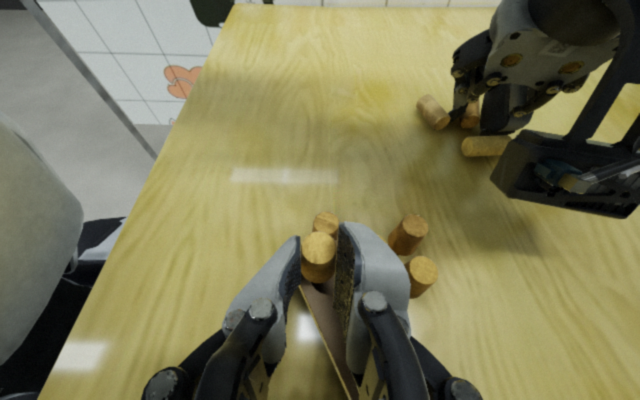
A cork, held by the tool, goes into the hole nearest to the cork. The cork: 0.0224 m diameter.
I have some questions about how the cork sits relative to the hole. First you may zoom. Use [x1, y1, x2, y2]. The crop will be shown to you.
[290, 220, 390, 320]
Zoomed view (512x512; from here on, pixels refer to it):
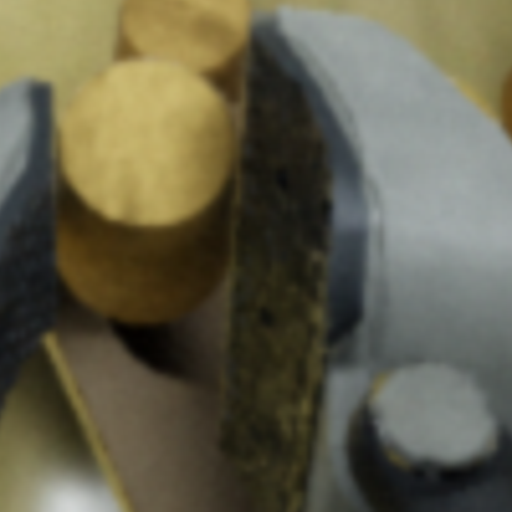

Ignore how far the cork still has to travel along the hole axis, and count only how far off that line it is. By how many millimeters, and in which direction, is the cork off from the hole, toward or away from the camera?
4.7 mm away from the camera

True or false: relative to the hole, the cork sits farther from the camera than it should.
True

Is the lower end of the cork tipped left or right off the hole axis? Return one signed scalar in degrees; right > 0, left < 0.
-1

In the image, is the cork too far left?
Yes

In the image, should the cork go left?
No
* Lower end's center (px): [143, 228]
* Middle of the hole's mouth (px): [197, 278]
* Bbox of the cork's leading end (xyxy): [49, 139, 236, 325]
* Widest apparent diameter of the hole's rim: 201 px
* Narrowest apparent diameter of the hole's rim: 195 px
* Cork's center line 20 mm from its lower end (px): [146, 173]
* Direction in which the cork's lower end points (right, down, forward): [-0.02, 0.53, 0.85]
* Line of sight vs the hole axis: 16°
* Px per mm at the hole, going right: 8.4
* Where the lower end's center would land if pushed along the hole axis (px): [143, 234]
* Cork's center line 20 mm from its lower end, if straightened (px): [144, 169]
